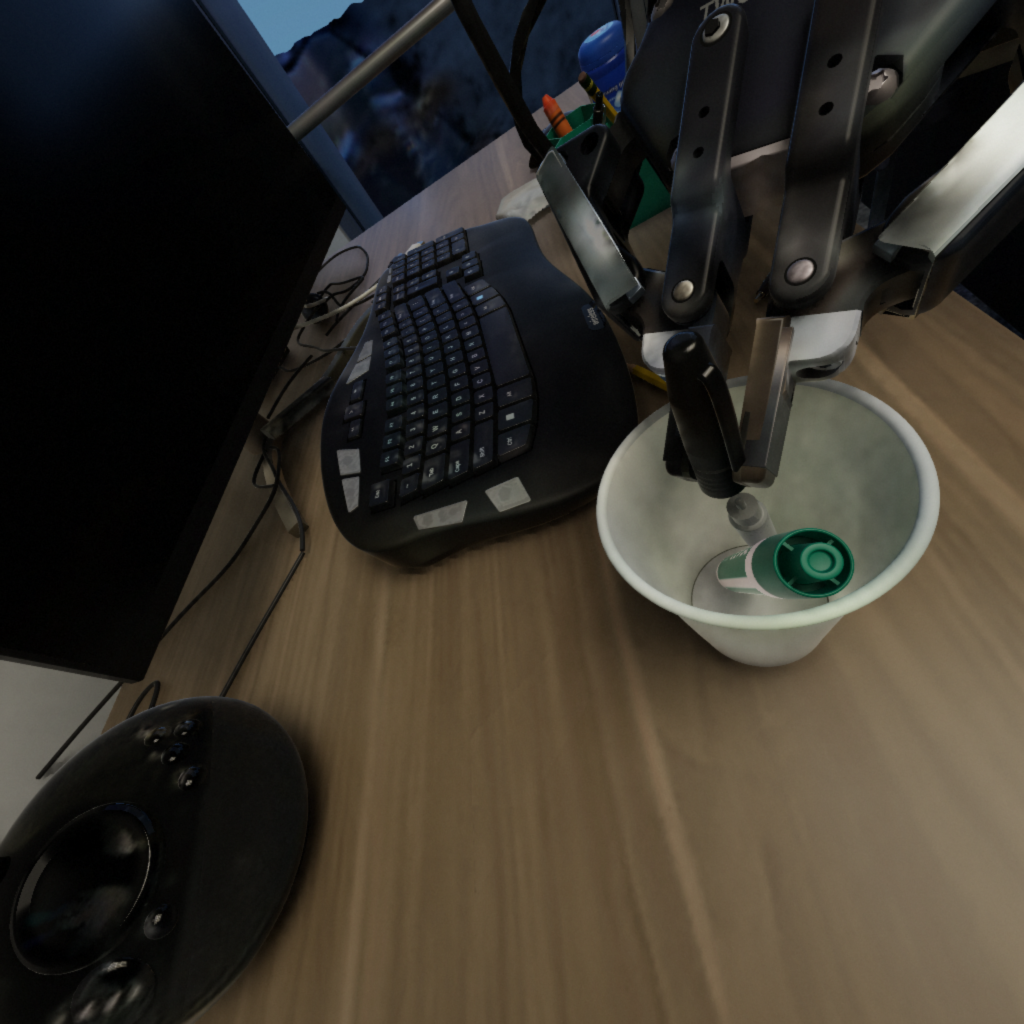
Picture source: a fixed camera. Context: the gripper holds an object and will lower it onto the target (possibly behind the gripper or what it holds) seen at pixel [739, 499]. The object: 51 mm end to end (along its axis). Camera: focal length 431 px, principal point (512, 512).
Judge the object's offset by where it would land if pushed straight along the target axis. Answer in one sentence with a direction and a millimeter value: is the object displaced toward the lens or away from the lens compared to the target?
It is displaced 5 mm toward the lens.
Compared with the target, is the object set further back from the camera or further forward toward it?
Further forward
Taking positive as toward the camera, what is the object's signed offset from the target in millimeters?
+5 mm
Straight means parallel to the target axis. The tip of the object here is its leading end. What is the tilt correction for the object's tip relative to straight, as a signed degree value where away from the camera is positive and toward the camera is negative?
-4°
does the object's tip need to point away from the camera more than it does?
no
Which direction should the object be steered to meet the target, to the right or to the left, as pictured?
It should be steered to the right.
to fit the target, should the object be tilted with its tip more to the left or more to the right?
left
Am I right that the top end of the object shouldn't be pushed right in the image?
No
